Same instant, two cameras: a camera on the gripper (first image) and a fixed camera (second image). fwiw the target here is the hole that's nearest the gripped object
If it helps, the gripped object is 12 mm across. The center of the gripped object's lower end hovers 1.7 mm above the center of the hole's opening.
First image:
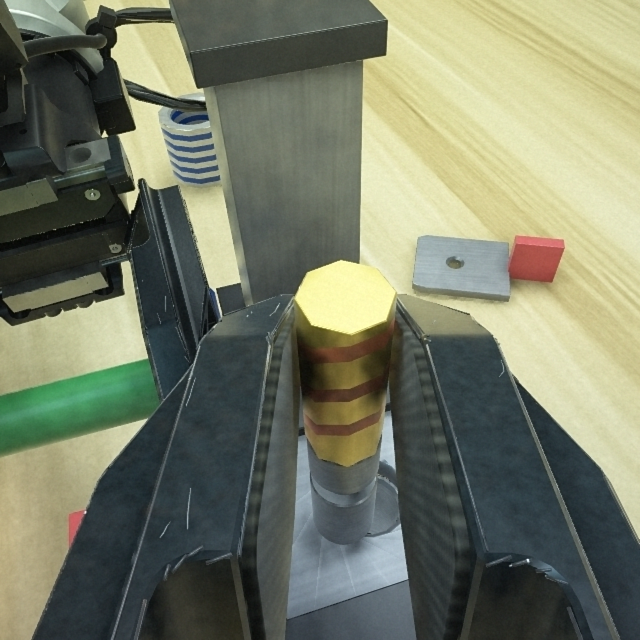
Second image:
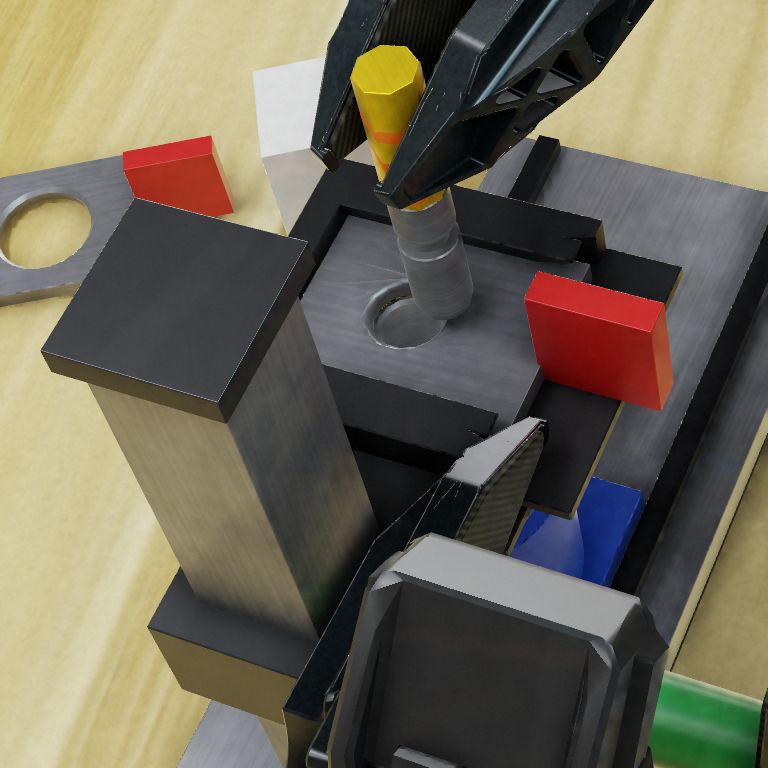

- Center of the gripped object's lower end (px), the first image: (343, 520)
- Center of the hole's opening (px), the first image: (367, 496)
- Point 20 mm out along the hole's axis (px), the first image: (370, 449)
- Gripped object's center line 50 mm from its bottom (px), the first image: (344, 374)
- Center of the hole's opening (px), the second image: (407, 312)
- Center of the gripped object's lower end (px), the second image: (445, 300)
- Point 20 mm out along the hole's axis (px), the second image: (390, 250)
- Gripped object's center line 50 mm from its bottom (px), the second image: (401, 130)
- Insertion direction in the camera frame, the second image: [0.18, 0.56, 0.81]
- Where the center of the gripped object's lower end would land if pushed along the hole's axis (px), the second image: (446, 305)
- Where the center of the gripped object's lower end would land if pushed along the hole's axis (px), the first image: (343, 523)
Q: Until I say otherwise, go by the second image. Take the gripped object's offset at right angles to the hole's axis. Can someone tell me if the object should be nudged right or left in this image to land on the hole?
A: It should be nudged left.
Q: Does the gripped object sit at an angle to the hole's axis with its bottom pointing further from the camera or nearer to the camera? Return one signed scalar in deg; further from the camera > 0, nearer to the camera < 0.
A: -1
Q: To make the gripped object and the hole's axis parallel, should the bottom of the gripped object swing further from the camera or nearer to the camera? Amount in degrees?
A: Further, 1°
